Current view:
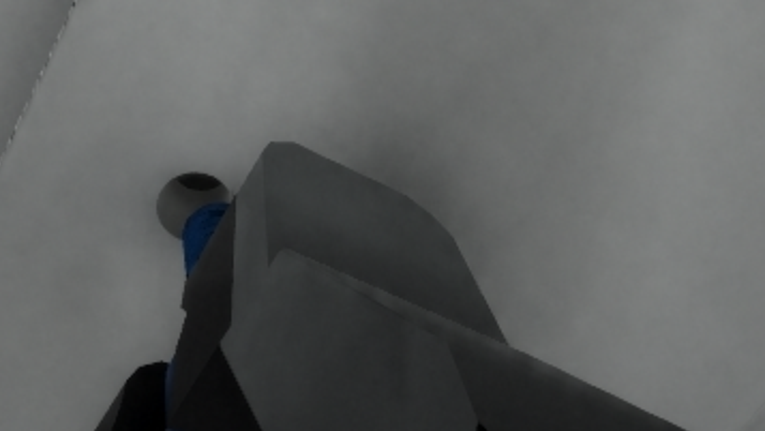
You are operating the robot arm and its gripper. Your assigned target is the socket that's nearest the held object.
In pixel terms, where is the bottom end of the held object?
(217, 230)
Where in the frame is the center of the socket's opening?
(195, 208)
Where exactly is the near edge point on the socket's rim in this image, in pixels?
(198, 173)
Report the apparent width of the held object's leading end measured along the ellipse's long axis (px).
71
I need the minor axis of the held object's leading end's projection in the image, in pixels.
58
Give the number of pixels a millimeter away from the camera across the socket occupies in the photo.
7.6
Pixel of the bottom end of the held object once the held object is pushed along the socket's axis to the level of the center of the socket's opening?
(217, 220)
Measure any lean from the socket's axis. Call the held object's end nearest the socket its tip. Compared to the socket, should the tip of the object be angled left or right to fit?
Right.
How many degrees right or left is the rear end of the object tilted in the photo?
8° right.
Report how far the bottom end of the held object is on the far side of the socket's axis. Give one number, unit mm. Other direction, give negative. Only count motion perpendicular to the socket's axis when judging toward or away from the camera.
+1.3
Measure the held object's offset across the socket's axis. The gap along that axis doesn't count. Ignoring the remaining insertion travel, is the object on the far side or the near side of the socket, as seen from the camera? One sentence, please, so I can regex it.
It is on the far side.
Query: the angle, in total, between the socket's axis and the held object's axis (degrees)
10
